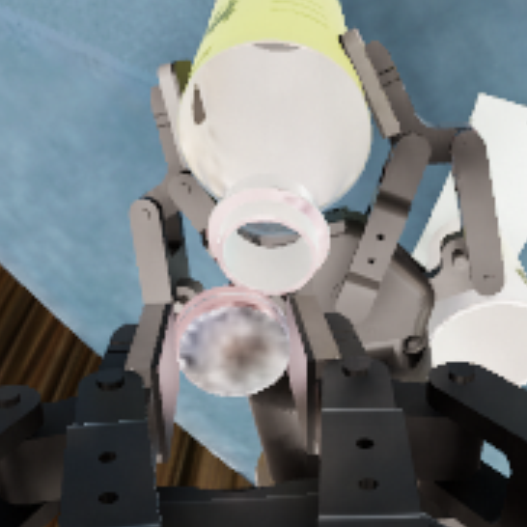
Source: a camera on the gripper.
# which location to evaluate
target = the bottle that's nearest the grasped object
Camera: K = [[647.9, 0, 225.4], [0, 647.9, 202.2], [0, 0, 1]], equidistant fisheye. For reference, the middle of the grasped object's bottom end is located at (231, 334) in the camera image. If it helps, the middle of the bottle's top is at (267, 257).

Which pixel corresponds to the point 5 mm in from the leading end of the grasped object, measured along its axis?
(231, 346)
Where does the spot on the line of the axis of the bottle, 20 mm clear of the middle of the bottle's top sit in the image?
(257, 313)
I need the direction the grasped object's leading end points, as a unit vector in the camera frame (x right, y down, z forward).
[-0.01, -0.38, 0.93]
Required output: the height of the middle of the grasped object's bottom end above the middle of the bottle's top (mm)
10.7
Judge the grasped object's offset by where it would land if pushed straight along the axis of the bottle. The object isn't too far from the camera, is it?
Yes, it is.
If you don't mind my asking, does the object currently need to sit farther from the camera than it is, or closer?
closer
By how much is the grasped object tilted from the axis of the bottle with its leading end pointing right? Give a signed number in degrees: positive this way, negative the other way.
-8
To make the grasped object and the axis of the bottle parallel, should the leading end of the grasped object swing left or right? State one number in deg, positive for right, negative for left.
8
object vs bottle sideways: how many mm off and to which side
5.2 mm, left
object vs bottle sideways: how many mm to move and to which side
5.2 mm, right
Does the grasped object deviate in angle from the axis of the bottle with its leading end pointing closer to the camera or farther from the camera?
Farther
